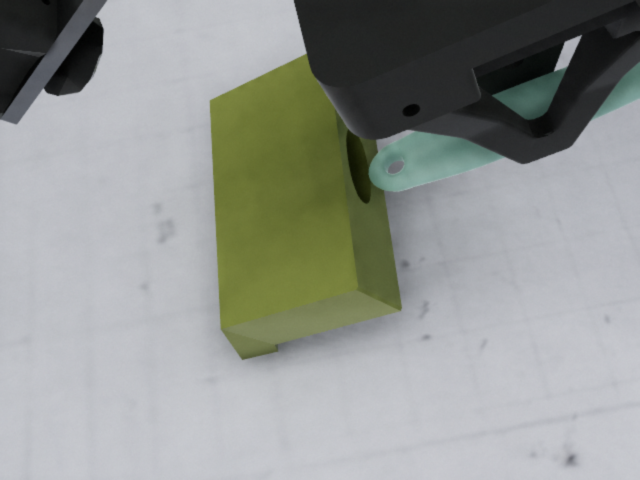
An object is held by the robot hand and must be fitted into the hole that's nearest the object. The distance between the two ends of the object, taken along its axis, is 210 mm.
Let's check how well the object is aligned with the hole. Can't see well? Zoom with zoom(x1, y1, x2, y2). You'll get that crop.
zoom(320, 90, 500, 270)
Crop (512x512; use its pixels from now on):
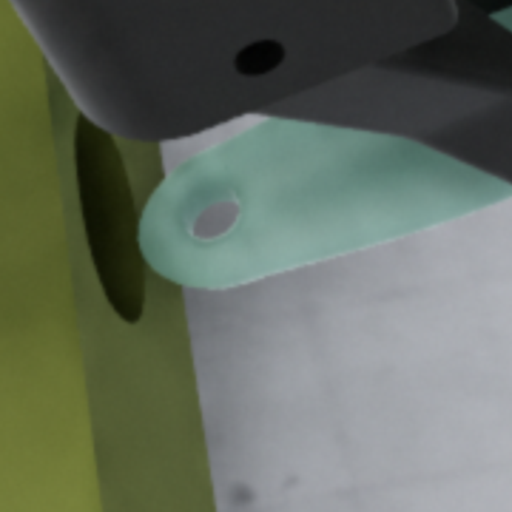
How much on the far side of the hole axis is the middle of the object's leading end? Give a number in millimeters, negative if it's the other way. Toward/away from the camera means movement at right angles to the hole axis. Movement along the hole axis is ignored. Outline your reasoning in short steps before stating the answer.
Leading end at (141,249), hole at (110,214)
Gap along the axis ≈ 0.1 mm
Pushed straight in, it lands at (140,250)
Its miss has a component of 15.7 px to the far side
Scale that way ≈ 3.73 px/mm
Offset = 15.7 / 3.73 = 4.2 mm
Answer: 4.2
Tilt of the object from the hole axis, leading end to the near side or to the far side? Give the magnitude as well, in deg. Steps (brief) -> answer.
If it were straight, the object would be seen about 69° from end-on
It's seen about 80° from end-on
Its back end leans 80 - 69 = 11° to the far side, so its leading end points to the near side
Answer: Near side, 11°
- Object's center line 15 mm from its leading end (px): (282,192)
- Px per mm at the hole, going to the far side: 3.8
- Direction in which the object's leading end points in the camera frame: [-0.90, 0.35, 0.26]
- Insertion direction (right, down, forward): [-0.85, 0.29, 0.45]
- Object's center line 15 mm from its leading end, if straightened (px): (278,199)
